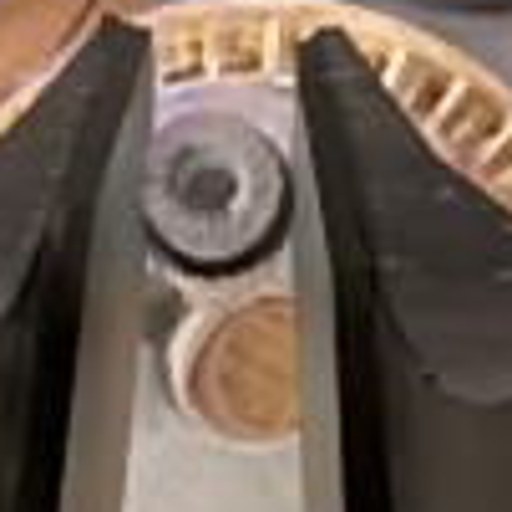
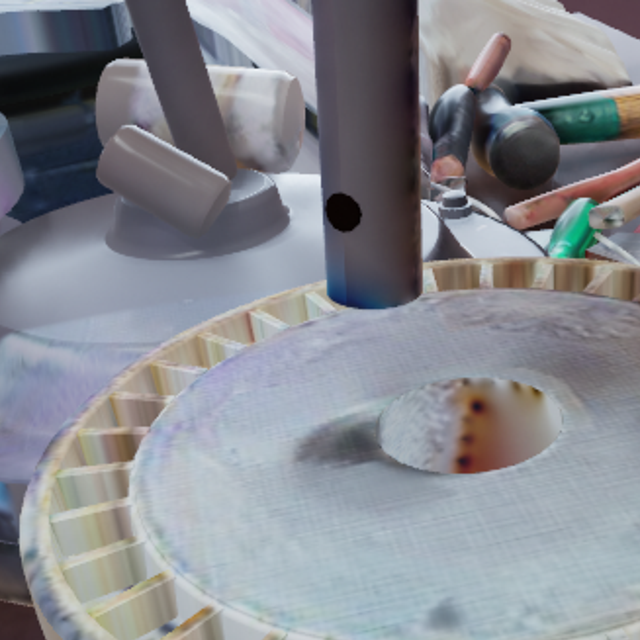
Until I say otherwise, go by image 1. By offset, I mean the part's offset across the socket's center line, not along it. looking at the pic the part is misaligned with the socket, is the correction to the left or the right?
to the right
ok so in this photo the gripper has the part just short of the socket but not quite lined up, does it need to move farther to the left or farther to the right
farther to the right
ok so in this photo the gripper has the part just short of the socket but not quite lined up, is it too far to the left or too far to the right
too far to the left
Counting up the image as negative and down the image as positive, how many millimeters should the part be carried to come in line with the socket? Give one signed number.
+14 mm
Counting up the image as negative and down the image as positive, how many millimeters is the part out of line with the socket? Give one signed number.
-14 mm
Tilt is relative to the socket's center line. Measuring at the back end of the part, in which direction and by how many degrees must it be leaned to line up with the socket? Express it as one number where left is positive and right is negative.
+4.6°
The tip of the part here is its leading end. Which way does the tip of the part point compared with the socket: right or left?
Left
